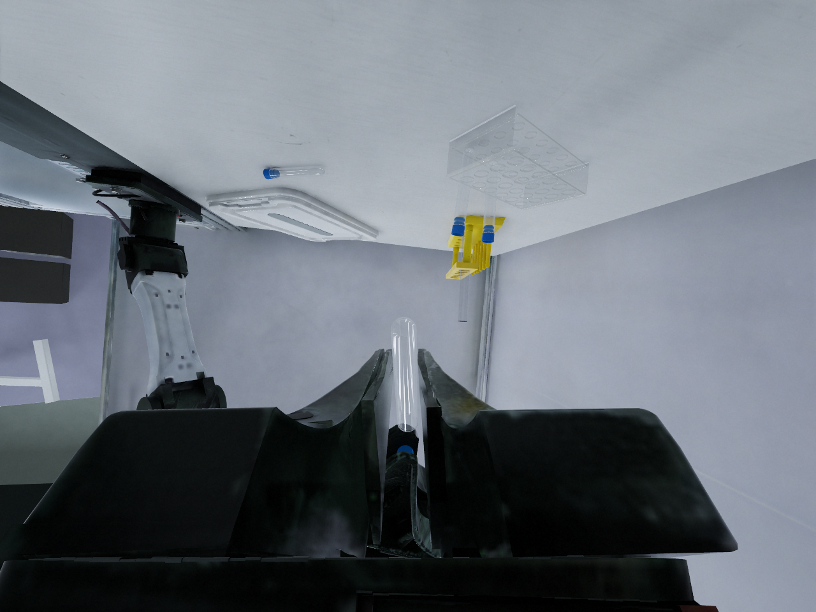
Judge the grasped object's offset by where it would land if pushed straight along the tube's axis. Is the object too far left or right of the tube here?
left
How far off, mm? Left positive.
2.4 mm
